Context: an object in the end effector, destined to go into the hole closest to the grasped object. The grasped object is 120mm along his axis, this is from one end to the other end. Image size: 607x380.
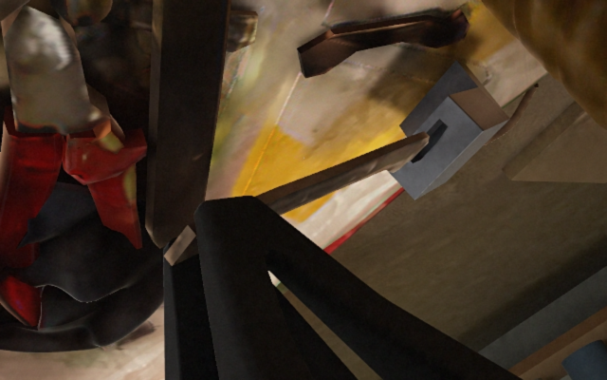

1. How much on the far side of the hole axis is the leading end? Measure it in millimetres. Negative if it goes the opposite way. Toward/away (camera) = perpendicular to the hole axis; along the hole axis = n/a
-2.8
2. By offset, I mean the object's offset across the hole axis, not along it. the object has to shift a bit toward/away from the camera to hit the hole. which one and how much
away, 2.8 mm
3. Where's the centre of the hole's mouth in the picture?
x=427, y=142
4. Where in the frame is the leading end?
x=419, y=147
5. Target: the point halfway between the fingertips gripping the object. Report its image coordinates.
x=207, y=219
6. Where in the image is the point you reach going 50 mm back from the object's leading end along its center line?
x=349, y=177
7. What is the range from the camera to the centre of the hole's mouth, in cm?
23.9 cm
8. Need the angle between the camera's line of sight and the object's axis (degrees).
24 degrees
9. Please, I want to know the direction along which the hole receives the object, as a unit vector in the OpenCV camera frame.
[0.53, -0.21, 0.82]
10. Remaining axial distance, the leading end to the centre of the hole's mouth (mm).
14.2 mm
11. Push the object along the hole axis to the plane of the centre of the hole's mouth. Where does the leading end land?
x=434, y=141
